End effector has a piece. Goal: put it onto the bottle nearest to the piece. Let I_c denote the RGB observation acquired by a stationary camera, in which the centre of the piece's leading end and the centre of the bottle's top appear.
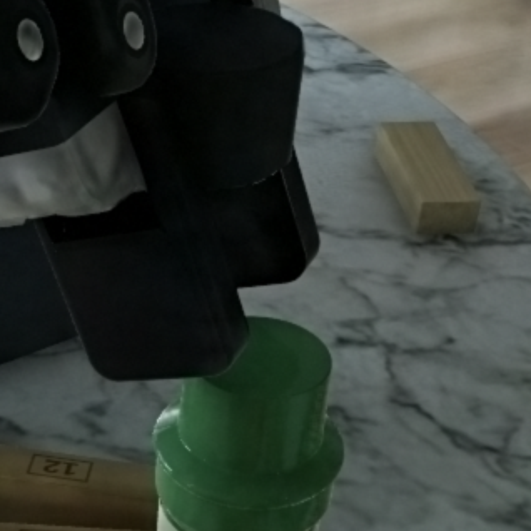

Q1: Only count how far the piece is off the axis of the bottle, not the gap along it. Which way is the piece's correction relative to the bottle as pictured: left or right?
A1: Right
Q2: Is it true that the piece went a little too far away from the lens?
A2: Yes
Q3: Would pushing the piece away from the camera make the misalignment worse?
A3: Yes
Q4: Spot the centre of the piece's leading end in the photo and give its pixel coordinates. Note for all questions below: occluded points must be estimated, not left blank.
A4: (202, 149)
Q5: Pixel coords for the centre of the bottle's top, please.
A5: (259, 355)
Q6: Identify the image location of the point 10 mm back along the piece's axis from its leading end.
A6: (207, 73)
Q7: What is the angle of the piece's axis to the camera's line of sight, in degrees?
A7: 63.5°
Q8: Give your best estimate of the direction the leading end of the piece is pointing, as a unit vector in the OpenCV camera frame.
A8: [0.02, 0.74, 0.67]
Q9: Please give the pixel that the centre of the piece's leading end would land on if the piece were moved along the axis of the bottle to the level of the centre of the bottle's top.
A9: (185, 340)
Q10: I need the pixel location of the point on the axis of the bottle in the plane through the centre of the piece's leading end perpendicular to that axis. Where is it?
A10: (285, 162)
